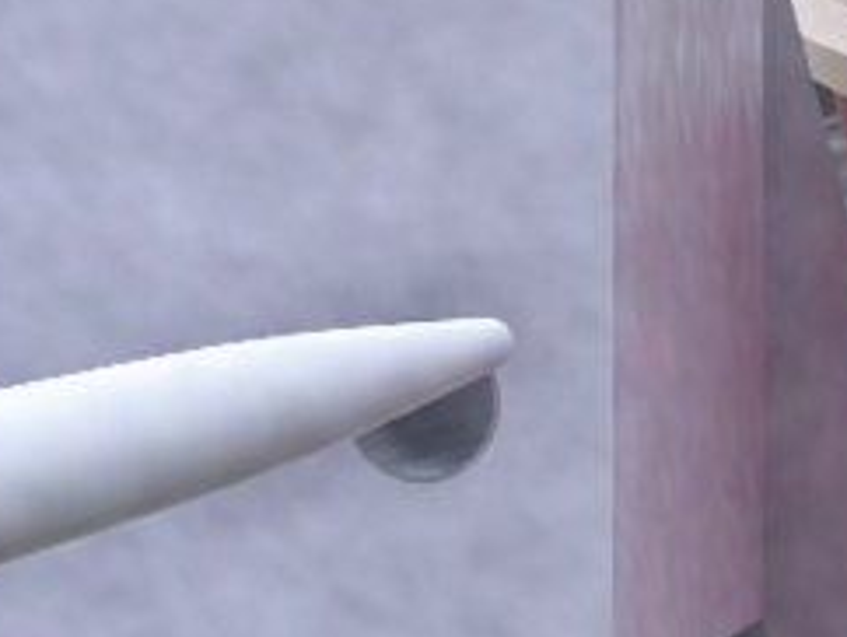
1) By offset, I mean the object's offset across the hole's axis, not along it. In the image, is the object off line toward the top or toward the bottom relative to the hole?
Toward the top
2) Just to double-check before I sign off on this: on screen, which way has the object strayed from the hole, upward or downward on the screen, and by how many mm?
Upward, 2.1 mm
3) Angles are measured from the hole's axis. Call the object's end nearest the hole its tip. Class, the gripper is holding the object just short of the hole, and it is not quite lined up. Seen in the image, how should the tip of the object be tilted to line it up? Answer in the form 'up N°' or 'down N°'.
down 2°
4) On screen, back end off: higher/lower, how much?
Lower, 2°
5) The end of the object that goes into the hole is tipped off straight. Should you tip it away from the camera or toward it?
away
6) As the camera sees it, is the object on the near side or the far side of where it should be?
the near side
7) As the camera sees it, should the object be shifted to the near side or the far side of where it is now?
the far side
